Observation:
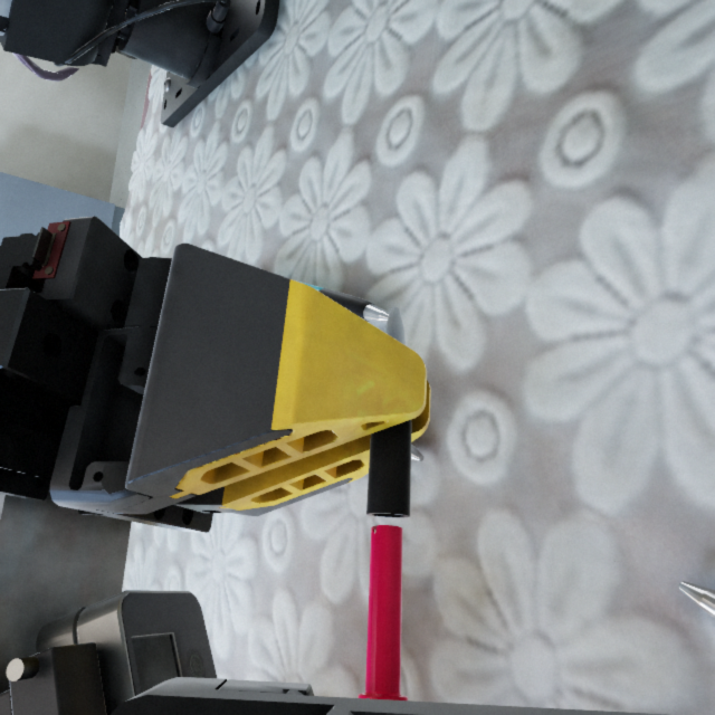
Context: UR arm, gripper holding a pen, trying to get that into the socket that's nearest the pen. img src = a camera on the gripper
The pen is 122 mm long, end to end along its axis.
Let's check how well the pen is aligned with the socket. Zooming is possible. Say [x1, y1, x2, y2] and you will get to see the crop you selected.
[330, 490, 480, 640]
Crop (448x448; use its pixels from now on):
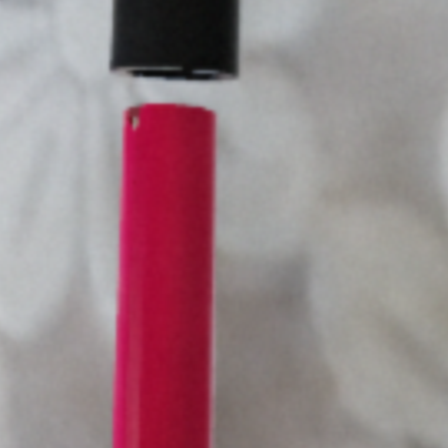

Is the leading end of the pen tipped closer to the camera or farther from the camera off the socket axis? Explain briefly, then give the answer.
If it were straight, the pen would be seen about 86° from end-on
It's seen about 79° from end-on
Its back end leans 86 - 79 = 7° closer to the camera, so its leading end points farther from the camera
=> Farther
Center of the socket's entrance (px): (174, 74)
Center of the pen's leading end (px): (170, 113)
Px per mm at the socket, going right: 12.3
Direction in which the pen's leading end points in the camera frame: [0.05, -0.89, 0.46]
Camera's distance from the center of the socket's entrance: 15.0 cm
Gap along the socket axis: 3.1 mm
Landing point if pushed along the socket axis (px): (171, 74)
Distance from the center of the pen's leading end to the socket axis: 0.4 mm
